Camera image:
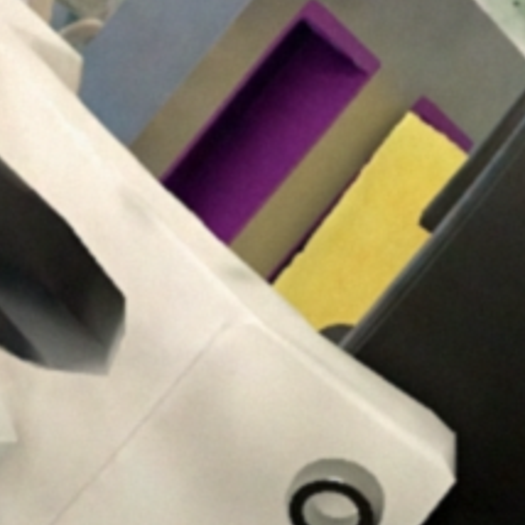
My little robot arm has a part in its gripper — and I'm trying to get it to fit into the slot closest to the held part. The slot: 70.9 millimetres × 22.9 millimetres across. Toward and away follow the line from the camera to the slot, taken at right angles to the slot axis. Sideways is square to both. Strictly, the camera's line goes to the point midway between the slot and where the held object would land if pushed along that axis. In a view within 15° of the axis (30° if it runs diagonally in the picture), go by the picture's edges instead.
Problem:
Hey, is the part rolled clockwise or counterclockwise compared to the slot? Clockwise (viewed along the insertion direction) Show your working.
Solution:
Across its leading end, its midline runs from (258,341) to (432,127)
Matched to the slot, that would run from (253,339) to (436,130)
So it's rolled about 3° counterclockwise
Final answer: Counterclockwise
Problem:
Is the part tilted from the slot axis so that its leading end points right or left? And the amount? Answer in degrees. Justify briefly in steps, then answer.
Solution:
Leading end at (343,239)
10 mm back along its center line: (366,264)
If it were straight, that would be at (364,263)
The difference has a component of 0.7 px right
At about 4.35 px/mm, that's 0.7 / 4.35 = 0.2 mm
Its back end leans asin(0.2 / 10) = 1° that way, so its leading end points left
Final answer: 1° left
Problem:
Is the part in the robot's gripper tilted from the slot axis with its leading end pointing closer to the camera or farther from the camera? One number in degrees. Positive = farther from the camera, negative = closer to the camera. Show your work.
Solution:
If it were straight, the part would be seen about 47° from end-on
It's seen about 51° from end-on
Its back end leans 51 - 47 = 4° farther from the camera, so its leading end points closer to the camera
Final answer: -4
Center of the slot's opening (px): (346,242)
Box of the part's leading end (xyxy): [228, 109, 454, 348]
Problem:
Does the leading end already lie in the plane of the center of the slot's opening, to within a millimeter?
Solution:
Yes
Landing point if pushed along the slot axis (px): (342,237)
